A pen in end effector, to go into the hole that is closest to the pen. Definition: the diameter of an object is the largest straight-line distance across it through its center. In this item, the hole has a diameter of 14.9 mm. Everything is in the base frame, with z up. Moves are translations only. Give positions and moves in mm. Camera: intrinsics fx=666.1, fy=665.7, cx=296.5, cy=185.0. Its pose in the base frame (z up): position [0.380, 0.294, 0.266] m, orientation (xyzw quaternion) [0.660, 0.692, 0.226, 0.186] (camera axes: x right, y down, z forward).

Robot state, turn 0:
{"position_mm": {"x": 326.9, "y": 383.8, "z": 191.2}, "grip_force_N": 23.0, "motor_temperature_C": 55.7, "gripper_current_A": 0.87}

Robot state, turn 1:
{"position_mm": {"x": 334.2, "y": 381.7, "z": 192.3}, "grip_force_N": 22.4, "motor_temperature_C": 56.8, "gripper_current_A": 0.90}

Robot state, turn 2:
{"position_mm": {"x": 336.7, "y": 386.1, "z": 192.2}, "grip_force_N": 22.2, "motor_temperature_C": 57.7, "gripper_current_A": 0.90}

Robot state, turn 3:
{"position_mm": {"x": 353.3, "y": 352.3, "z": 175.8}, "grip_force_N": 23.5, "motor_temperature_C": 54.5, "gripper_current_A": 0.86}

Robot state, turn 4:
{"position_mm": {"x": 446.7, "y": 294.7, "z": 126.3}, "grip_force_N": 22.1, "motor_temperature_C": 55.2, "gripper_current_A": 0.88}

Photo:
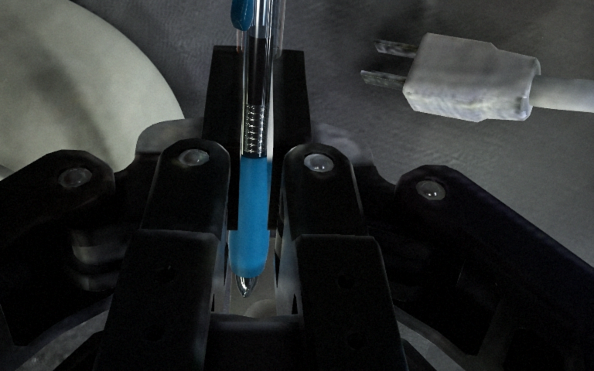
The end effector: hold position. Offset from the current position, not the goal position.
{"x": 0.0, "y": 0.0, "z": 0.0}
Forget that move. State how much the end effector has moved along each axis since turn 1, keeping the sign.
{"x": 112.5, "y": -87.0, "z": -66.0}
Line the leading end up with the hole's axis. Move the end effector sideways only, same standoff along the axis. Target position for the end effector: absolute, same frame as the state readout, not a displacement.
{"x": 447.8, "y": 301.6, "z": 131.4}
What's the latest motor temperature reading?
55.2 C
